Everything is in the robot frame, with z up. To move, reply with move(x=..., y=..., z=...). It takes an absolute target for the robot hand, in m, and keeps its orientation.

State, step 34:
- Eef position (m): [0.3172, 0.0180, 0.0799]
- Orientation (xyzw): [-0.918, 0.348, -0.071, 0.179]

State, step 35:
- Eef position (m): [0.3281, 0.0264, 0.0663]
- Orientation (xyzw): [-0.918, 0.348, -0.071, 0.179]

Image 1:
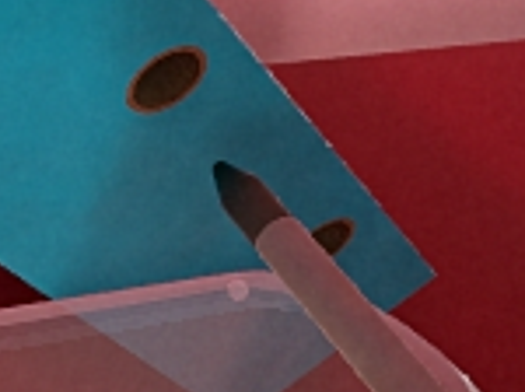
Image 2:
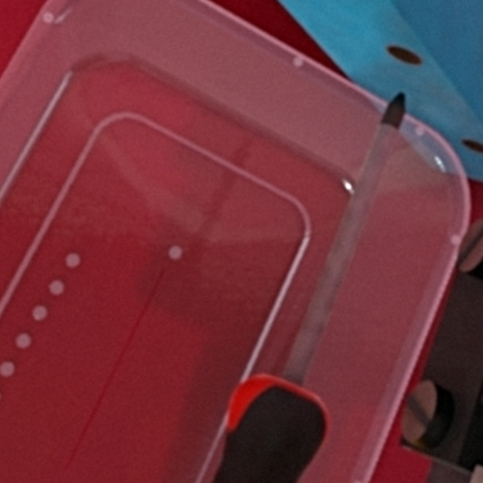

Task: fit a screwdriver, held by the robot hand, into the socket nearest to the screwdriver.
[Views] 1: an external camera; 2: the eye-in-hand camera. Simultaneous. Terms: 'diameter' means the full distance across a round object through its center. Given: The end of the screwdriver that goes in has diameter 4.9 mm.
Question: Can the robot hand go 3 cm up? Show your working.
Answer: Now at [0.3281, 0.0264, 0.0663]
Move by [0.0000, 0.0000, 0.0300]
x: 0.3281 + 0.0000 = 0.3281
y: 0.0264 + 0.0000 = 0.0264
z: 0.0663 + 0.0300 = 0.0963
Answer: move(x=0.3281, y=0.0264, z=0.0963)

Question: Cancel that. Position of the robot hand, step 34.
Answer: [0.3172, 0.0180, 0.0799]
